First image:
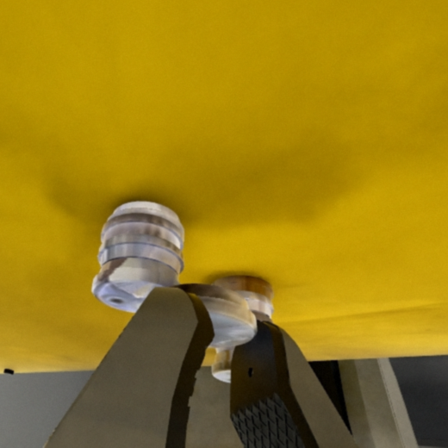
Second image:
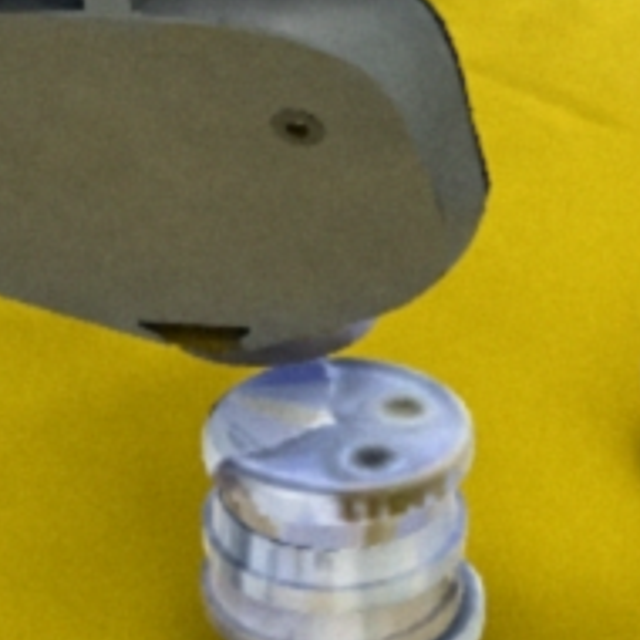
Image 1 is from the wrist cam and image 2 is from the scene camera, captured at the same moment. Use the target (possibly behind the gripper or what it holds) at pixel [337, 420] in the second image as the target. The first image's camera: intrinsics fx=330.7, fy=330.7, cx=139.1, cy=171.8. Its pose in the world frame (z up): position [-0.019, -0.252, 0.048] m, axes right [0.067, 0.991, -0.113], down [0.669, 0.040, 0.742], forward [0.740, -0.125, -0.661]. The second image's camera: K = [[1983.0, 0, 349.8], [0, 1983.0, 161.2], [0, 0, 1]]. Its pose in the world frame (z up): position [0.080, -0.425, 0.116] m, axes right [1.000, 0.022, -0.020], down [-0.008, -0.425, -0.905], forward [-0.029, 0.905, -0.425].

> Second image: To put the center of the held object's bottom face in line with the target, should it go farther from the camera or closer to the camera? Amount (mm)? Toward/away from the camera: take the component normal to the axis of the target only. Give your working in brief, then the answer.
The second image: leading end at (270, 308), target at (337, 420)
The first image: leading end at (200, 304), target at (136, 298)
Let g be the gap along the axis, d the offset away from the second image's camera, and s the offset to the right in the second image
s ≈ -6.3 mm
In the second image it looks 11.7 mm out along the axis: 0.84 g + 0.54 d + 0.01 s = 11.7
In the first image it looks 16.1 mm across the axis (right is positive): 0.98 d + 0.18 s = 16.1
Solving: g = 2.7 mm, d = 17.6 mm
Answer: closer, 17.6 mm
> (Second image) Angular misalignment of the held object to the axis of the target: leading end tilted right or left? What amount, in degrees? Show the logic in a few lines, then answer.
Leading end at (270, 308)
10 mm back along its center line: (264, 222)
If it were straight, that would be at (267, 222)
The difference has a component of 2.5 px left
At about 9.91 px/mm, that's 2.5 / 9.91 = 0.3 mm
Its back end leans asin(0.3 / 10) = 2° that way, so its leading end points right
Answer: right, 2°
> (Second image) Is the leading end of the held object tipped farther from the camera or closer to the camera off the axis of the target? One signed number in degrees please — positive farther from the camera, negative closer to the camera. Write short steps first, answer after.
If it were straight, the held object would be seen about 61° from end-on
It's seen about 60° from end-on
Its back end leans 61 - 60 = 1° closer to the camera, so its leading end points farther from the camera
Answer: +1
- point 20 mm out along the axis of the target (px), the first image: (126, 381)
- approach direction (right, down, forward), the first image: [0.11, -0.74, 0.66]
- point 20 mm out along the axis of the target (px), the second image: (332, 235)
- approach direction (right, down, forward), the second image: [0.02, 0.91, 0.42]
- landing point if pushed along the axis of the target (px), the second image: (271, 331)
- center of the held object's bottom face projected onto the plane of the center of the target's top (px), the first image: (200, 293)
